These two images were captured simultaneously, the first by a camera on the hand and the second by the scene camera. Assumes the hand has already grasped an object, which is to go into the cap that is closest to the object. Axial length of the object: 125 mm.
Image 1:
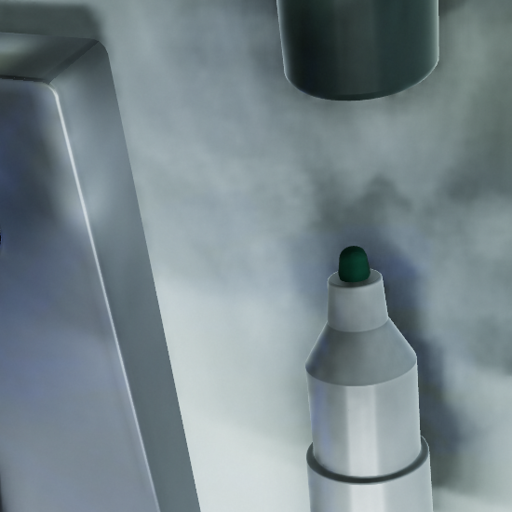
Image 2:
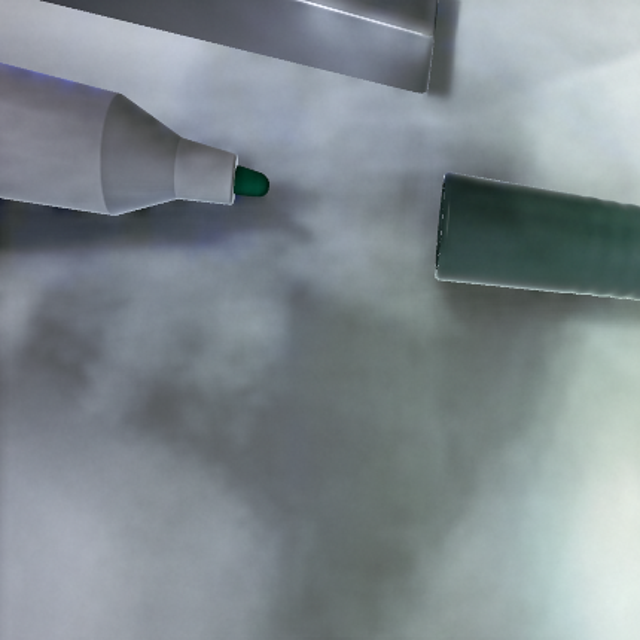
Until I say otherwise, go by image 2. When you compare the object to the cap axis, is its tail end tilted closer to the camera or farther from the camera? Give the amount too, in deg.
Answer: 14° closer

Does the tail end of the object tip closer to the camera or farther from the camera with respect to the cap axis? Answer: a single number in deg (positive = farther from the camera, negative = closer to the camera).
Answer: -14

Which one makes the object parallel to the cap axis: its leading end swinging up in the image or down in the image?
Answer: Up

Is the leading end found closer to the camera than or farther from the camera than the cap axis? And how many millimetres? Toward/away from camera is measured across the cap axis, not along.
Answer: 0.7 mm farther

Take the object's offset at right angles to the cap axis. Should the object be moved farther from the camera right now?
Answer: No
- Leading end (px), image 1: [352, 247]
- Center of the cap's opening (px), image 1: [361, 66]
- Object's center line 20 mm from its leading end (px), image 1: [362, 386]
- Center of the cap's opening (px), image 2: [439, 226]
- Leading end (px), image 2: [269, 186]
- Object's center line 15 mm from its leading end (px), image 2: [129, 158]
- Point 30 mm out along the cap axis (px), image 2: [217, 195]
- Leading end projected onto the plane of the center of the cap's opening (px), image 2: [441, 212]
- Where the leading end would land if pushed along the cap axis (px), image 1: [339, 68]

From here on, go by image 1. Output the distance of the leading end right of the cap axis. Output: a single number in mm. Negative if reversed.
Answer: -2.4

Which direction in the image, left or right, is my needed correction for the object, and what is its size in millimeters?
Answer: Right, 2.4 mm
